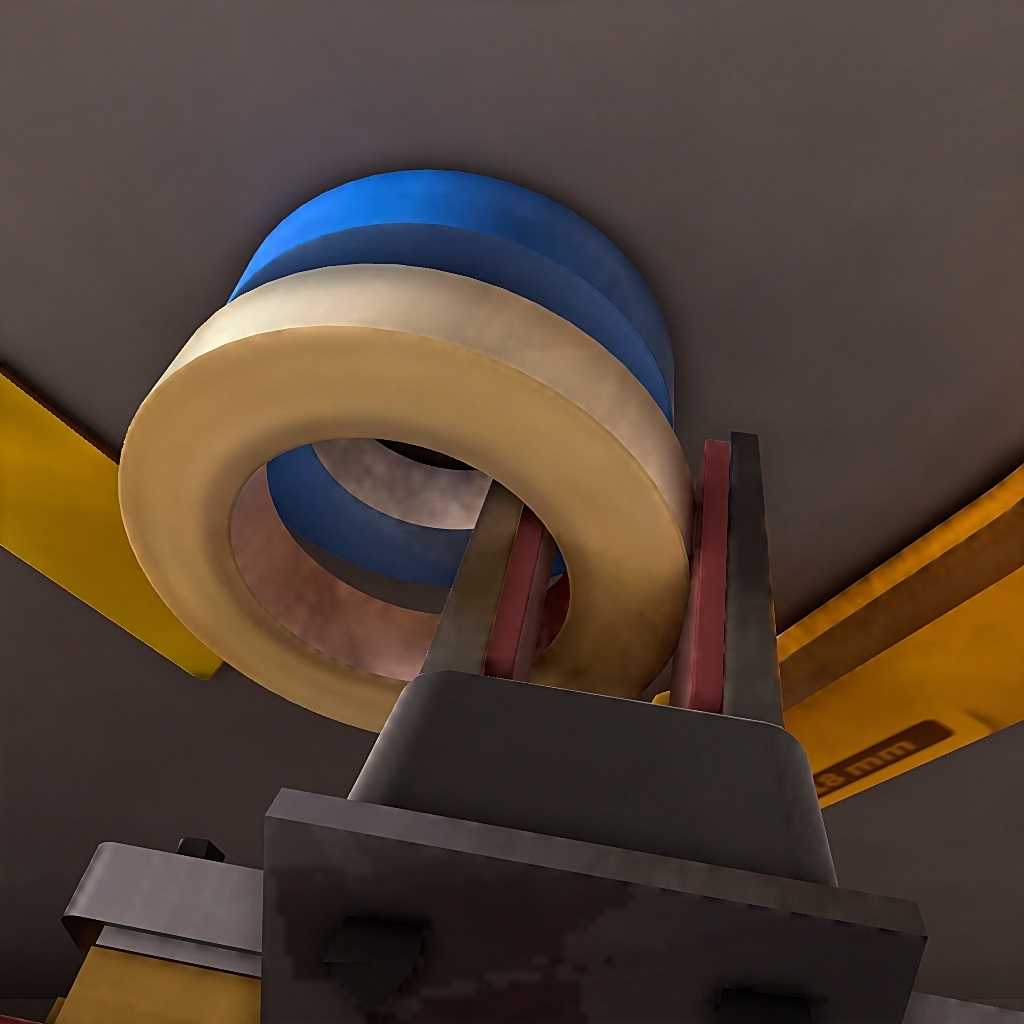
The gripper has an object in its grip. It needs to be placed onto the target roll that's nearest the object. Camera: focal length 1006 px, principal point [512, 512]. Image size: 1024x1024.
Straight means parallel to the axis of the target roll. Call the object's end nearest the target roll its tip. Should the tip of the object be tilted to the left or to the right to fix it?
The tip should be tilted to the left.
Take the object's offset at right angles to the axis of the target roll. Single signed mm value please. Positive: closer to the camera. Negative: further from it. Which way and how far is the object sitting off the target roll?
5.0
